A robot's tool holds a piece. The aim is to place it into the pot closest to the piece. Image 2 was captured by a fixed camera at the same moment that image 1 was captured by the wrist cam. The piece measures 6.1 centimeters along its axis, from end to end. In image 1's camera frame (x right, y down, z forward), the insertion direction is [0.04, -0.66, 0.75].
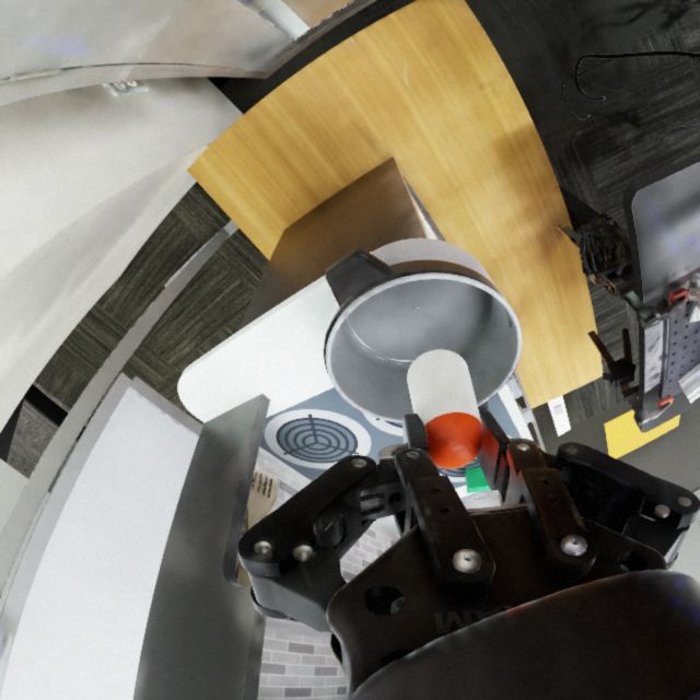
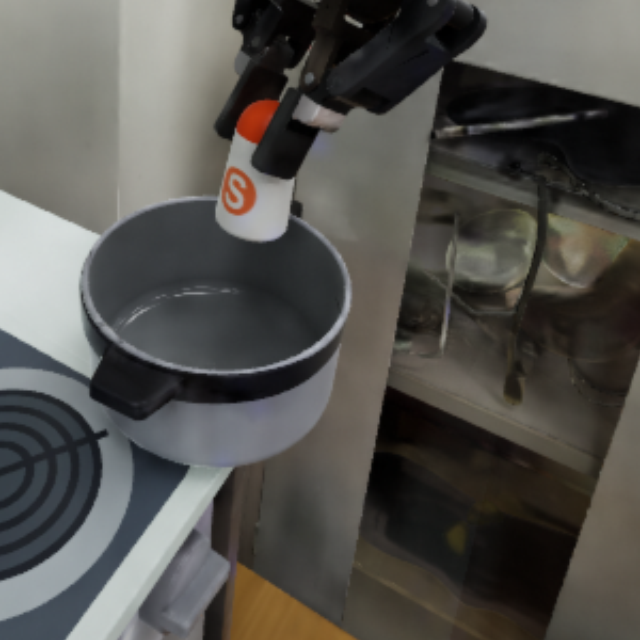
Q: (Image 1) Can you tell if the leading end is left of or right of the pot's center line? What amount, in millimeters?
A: right, 5.2 mm
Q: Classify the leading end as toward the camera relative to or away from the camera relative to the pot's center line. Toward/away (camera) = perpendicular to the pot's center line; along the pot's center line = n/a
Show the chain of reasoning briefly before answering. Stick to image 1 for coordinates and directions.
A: Image 1: leading end at (437, 372), pot at (426, 363)
Image 2: leading end at (250, 223), pot at (216, 271)
Let g be the gap along the axis, d the offset away from image 1's camera, and s the offset to the right in image 1
s ≈ 5.2 mm
In image 1 it looks 6.2 mm out along the axis: 0.7 g + 0.71 d - 0.01 s = 6.2
In image 2 it looks 21.9 mm out along the axis: 0.78 g - 0.42 d - 0.47 s = 21.9
Solving: g = 23.5 mm, d = -14.3 mm
So: toward
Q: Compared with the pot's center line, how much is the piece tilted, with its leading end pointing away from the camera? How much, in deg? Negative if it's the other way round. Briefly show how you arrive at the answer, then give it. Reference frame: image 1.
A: If it were straight, the piece would be seen about 46° from end-on
It's seen about 38° from end-on
Its rear end leans 46 - 38 = 8° toward the camera, so its leading end points away from the camera
So: 8
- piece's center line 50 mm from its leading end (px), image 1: (452, 441)
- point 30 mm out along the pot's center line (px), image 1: (432, 400)
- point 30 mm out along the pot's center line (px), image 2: (219, 217)
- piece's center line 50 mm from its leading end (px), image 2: (269, 125)
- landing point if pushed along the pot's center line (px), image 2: (247, 265)
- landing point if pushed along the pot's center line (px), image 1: (431, 344)
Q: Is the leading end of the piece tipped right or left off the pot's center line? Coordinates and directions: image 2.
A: left
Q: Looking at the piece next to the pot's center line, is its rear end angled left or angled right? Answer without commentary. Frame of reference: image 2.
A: right
